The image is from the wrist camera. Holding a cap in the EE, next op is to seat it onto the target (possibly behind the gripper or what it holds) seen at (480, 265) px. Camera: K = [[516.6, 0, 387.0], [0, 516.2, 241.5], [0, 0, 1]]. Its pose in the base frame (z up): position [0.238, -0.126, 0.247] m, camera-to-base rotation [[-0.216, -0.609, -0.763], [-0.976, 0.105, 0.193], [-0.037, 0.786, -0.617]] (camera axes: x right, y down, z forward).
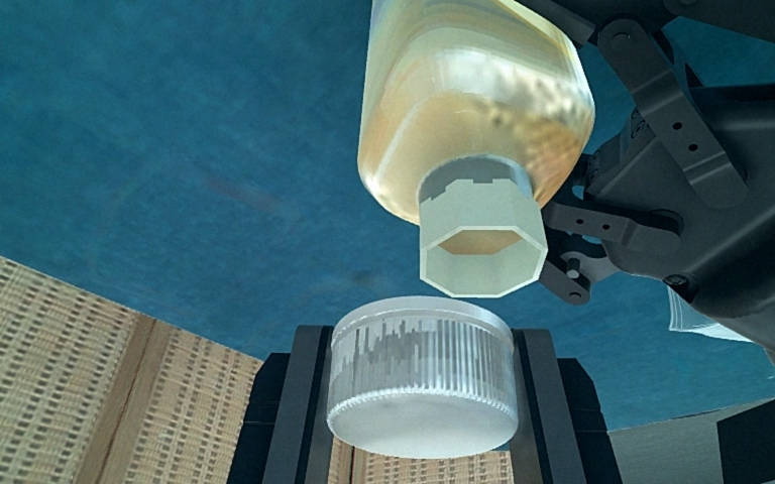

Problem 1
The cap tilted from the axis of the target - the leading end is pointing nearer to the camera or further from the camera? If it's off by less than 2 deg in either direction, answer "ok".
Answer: ok

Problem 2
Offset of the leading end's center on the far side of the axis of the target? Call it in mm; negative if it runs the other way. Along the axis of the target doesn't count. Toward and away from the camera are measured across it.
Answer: -5.7

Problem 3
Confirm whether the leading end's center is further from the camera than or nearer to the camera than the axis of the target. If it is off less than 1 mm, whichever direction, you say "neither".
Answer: nearer

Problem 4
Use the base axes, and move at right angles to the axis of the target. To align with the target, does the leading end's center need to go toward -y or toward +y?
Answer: -y

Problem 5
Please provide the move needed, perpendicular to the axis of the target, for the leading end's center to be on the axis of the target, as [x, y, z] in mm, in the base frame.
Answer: [-7.0, -13.2, 0.0]

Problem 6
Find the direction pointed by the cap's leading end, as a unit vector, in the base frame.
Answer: [-0.01, 0.00, -1.00]

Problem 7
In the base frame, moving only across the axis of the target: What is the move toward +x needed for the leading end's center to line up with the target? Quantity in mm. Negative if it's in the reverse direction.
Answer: -7.0

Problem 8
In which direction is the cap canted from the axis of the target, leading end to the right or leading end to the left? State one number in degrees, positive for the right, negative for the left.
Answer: 0

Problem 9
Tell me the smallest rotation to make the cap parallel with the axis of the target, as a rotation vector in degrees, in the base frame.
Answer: [0, -1, 0]

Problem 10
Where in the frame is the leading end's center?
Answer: (421, 343)

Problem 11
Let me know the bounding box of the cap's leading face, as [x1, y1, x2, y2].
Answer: [332, 295, 513, 381]

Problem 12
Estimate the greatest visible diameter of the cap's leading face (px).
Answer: 181

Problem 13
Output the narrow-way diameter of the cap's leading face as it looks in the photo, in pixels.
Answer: 86

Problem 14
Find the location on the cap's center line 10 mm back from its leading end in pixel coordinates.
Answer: (421, 390)

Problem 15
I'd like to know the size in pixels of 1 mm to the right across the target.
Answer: 4.2

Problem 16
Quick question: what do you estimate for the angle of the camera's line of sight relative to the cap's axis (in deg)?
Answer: 62

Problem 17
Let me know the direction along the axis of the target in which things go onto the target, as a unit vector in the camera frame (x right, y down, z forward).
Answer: [0.04, -0.79, 0.62]

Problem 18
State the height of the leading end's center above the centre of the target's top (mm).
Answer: 23.2

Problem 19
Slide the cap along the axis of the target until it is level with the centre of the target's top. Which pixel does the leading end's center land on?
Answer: (421, 253)

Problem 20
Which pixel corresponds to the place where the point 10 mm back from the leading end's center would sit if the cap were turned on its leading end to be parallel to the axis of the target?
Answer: (421, 390)
